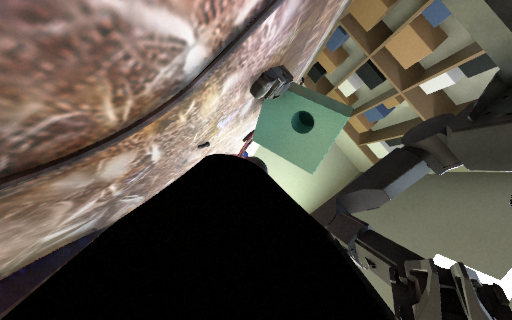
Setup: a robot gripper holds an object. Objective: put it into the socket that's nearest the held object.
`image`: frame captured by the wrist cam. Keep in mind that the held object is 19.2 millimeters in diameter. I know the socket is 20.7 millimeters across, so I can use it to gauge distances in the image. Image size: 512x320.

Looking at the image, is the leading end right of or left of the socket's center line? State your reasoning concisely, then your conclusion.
Leading end at (258, 164), socket at (302, 122)
Gap along the axis ≈ 71.1 mm
Pushed straight in, it lands at (296, 129)
Its miss has a component of 4.7 px left
Scale that way ≈ 1.09 px/mm
Offset = 4.7 / 1.09 = 4.3 mm
=> left
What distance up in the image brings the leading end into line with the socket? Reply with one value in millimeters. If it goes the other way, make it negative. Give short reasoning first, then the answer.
Leading end at (258, 164), socket at (302, 122)
Gap along the axis ≈ 71.1 mm
Pushed straight in, it lands at (296, 129)
Its miss has a component of 7.8 px down in the image
Scale that way ≈ 1.07 px/mm
Offset = 7.8 / 1.07 = 7.3 mm
=> +7.3
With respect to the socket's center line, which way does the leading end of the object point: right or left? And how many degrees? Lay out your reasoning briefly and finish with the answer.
Leading end at (258, 164)
10 mm back along its center line: (248, 175)
If it were straight, that would be at (250, 172)
The difference has a component of 2.1 px left
At about 1.54 px/mm, that's 2.1 / 1.54 = 1.4 mm
Its tail end leans asin(1.4 / 10) = 8° that way, so its leading end points right
=> right, 8°
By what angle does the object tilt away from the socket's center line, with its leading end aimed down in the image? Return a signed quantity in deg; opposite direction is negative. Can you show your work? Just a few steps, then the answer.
Leading end at (258, 164)
10 mm back along its center line: (248, 175)
If it were straight, that would be at (250, 172)
The difference has a component of 4.3 px down in the image
At about 1.42 px/mm, that's 4.3 / 1.42 = 3.0 mm
Its tail end leans asin(3.0 / 10) = 17° that way, so its leading end points up in the image
=> -17
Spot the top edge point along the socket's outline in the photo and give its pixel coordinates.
(303, 110)
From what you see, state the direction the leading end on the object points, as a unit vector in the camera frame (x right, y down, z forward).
[0.59, -0.64, 0.49]
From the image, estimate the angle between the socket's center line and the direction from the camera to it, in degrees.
23°
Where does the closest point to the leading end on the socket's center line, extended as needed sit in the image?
(265, 155)
